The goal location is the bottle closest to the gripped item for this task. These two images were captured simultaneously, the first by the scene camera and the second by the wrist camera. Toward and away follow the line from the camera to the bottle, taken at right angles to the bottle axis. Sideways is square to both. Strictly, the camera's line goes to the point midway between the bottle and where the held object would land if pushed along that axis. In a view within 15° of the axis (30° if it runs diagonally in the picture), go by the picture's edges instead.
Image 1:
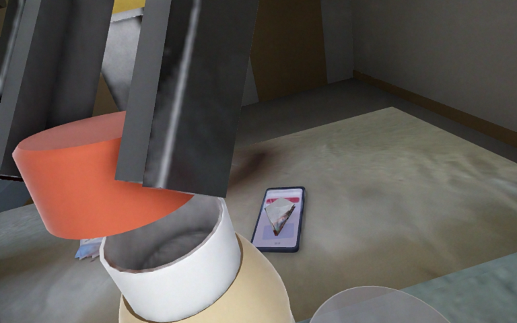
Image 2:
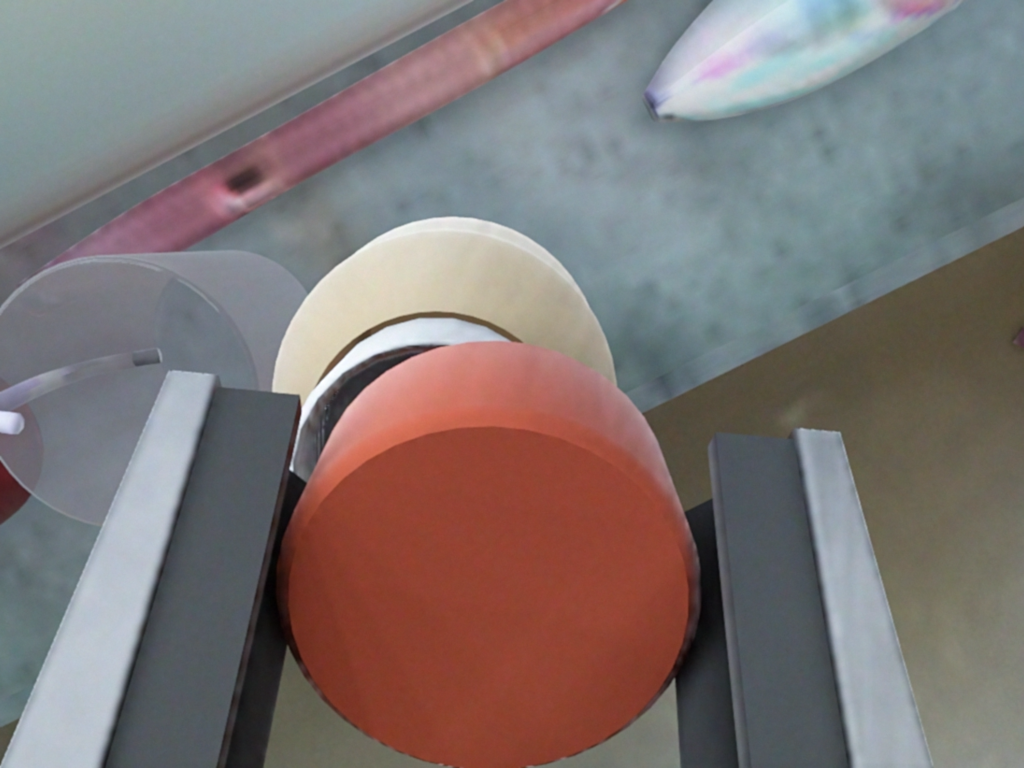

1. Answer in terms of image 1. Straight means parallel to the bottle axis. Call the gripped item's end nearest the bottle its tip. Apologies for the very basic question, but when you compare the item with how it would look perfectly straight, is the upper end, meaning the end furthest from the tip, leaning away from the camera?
Yes
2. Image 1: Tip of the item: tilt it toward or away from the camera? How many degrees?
Away, 4°
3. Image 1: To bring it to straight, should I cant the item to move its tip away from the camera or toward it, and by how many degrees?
Tip away from the camera, 4°
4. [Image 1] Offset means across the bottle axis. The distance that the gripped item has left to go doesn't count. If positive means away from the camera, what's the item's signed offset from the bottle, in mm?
+6.0 mm
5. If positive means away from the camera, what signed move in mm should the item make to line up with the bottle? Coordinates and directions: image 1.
-6.0 mm
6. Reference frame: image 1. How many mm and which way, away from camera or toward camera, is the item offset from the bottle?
6.0 mm away from the camera.
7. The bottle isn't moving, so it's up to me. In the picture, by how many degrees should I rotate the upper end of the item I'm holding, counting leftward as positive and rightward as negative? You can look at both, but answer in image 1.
8°
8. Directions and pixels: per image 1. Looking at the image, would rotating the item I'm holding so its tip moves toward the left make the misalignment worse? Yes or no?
Yes
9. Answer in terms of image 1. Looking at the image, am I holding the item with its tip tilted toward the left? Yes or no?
Yes
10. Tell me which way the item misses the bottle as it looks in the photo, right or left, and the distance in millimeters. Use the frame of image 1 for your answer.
Left, 4.8 millimeters
